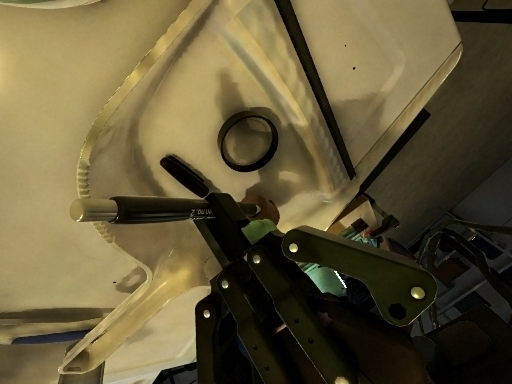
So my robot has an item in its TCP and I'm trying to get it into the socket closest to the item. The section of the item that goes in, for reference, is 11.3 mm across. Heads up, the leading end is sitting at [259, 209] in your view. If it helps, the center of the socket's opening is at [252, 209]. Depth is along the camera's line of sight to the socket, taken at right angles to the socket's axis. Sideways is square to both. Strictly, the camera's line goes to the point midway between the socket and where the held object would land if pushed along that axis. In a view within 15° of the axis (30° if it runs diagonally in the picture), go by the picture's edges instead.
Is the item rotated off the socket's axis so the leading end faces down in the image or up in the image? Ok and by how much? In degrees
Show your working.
Leading end at [259, 209]
50 mm back along its center line: [233, 209]
If it were straight, that would be at [233, 193]
The difference has a component of 13.7 px down in the image
At about 1.41 px/mm, that's 13.7 / 1.41 = 9.7 mm
Its rear end leans asin(9.7 / 50) = 11° that way, so its leading end points up in the image
So: Up, 11°
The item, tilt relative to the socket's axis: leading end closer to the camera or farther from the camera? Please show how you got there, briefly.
Leading end at [259, 209]
50 mm back along its center line: [233, 209]
If it were straight, that would be at [233, 193]
The difference has a component of 6.7 px closer to the camera
At about 1.19 px/mm, that's 6.7 / 1.19 = 5.6 mm
Its rear end leans asin(5.6 / 50) = 6° that way, so its leading end points farther from the camera
So: Farther
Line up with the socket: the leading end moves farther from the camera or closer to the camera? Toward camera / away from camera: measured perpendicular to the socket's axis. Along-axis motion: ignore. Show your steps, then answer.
Leading end at [259, 209], socket at [252, 209]
Gap along the axis ≈ 3.2 mm
Pushed straight in, it lands at [260, 209]
Its miss has a component of 7.7 px closer to the camera
Scale that way ≈ 0.96 px/mm
Offset = 7.7 / 0.96 = 8.0 mm
So: Farther
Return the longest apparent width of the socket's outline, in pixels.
18 px
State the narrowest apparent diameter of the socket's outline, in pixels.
16 px
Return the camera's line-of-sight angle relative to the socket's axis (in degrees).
27°
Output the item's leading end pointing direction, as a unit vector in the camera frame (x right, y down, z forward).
[0.38, 0.07, 0.92]
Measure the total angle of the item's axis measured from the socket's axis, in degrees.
13°
